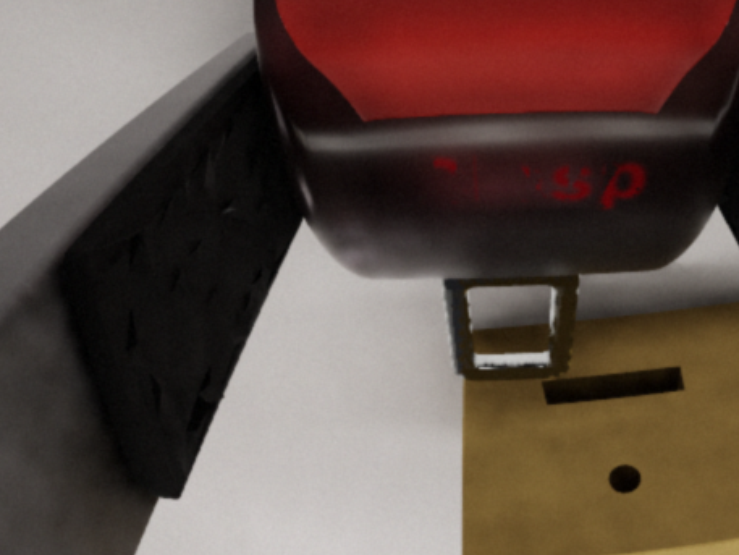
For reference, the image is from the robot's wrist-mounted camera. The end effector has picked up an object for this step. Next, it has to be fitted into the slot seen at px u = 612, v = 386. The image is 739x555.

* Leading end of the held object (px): (511, 374)
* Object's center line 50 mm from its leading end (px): (508, 177)
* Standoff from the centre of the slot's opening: 10.7 mm
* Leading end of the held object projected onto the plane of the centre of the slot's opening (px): (517, 404)
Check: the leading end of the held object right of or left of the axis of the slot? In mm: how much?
Left, 18.1 mm
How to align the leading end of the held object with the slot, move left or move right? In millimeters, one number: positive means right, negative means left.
+18.1
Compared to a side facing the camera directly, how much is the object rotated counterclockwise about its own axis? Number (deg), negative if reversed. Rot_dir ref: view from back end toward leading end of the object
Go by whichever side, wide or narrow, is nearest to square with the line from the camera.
+1
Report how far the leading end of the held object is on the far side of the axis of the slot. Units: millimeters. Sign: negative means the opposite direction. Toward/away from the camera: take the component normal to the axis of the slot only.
-2.0
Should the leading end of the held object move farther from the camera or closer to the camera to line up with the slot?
Farther
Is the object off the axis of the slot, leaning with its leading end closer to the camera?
No
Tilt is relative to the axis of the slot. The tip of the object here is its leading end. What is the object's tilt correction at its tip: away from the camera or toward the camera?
The tip needs 4° toward the camera.
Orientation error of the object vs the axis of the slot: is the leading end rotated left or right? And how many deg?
Left, 5 degrees
